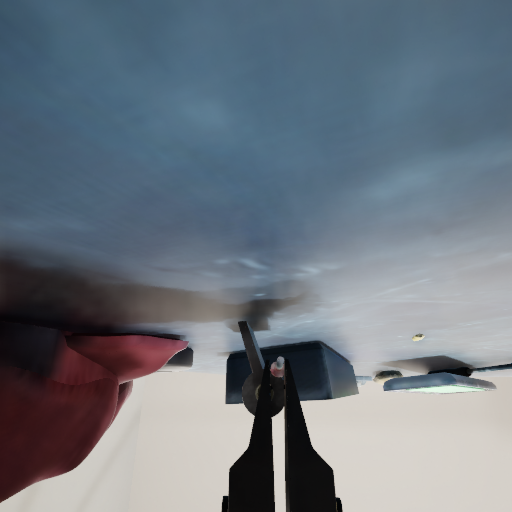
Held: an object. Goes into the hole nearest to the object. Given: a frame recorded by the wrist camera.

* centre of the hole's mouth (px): [264, 393]
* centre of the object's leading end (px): [277, 370]
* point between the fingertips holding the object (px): [278, 354]
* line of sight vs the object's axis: 21.0°
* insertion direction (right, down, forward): [0.10, 0.38, 0.92]
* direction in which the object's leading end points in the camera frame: [-0.04, 0.64, 0.77]

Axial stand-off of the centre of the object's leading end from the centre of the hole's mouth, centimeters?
Unclear from nearly end-on: probably 0.00 to 1.50 cm. A look from the side would help.
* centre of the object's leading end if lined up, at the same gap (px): [263, 393]
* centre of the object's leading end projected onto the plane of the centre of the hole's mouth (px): [278, 371]

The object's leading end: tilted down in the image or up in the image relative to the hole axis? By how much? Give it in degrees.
down, 17.5°

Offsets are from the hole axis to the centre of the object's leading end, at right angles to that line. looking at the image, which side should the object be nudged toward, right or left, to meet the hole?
left

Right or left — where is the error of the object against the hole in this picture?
Right

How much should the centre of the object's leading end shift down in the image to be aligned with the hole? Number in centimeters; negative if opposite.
0.78

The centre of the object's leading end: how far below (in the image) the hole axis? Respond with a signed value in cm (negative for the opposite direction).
-0.78

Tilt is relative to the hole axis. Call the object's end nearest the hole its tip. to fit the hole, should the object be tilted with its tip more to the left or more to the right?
right

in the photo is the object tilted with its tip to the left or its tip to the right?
left
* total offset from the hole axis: 0.95 cm
